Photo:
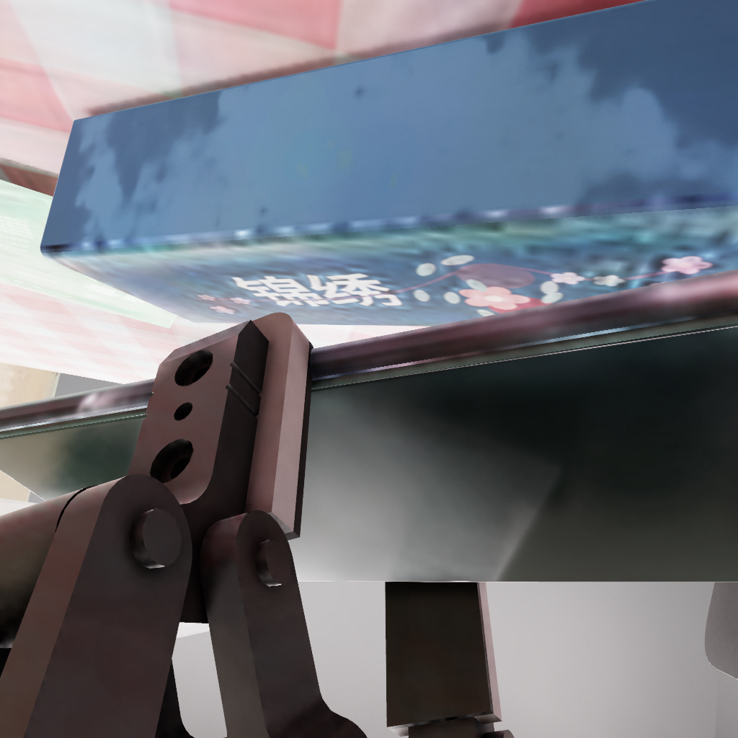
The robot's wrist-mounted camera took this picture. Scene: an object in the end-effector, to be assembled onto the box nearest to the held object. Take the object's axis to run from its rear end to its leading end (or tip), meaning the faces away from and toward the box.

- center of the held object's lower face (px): (363, 468)
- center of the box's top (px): (393, 291)
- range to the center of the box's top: 14.8 cm
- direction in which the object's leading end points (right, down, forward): [0.20, -0.77, 0.60]
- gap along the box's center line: 37 mm
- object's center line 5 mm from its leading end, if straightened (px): (359, 493)
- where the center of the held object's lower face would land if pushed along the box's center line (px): (391, 290)
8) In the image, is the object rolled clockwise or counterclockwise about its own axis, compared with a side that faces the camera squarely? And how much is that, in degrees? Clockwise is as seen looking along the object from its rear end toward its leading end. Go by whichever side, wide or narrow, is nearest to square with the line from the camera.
34° counterclockwise
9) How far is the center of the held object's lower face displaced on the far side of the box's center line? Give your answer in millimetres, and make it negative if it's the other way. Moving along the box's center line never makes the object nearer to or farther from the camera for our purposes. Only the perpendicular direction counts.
0
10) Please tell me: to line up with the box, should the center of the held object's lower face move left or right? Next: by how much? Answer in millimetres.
0 mm
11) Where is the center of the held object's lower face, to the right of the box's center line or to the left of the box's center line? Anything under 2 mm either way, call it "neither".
neither
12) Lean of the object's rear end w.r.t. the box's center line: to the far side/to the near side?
near side
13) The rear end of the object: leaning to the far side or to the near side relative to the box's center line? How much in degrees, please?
26° to the near side
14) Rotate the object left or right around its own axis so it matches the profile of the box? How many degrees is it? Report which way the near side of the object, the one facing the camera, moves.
3° right
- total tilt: 26°
